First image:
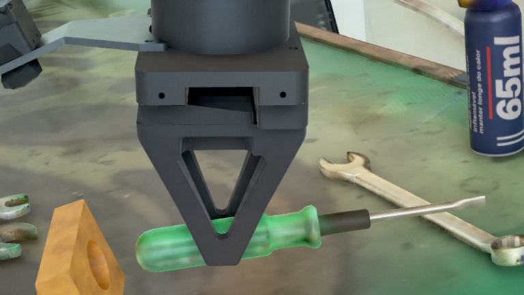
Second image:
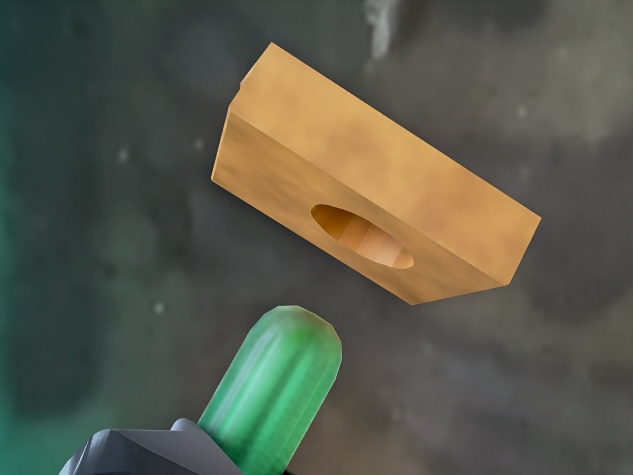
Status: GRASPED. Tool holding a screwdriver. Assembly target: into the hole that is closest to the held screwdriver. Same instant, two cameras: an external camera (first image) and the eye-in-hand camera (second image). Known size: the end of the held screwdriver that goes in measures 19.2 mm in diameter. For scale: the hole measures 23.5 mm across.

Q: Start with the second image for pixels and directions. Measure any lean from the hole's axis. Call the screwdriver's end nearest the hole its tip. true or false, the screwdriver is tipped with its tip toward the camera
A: true
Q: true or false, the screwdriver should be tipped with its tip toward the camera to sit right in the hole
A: false
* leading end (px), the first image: (136, 253)
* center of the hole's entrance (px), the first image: (98, 265)
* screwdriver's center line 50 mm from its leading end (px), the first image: (246, 236)
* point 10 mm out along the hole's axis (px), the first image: (118, 258)
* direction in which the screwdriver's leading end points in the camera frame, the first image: [-0.99, 0.15, -0.01]
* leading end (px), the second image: (315, 313)
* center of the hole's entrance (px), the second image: (361, 237)
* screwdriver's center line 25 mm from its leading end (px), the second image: (252, 424)
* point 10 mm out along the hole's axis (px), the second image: (337, 279)
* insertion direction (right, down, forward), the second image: [0.49, -0.83, 0.26]
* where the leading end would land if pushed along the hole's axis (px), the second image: (359, 236)
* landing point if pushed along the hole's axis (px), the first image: (98, 265)
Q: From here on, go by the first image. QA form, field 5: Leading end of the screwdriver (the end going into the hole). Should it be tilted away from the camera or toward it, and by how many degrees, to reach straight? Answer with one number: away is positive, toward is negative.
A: 9°
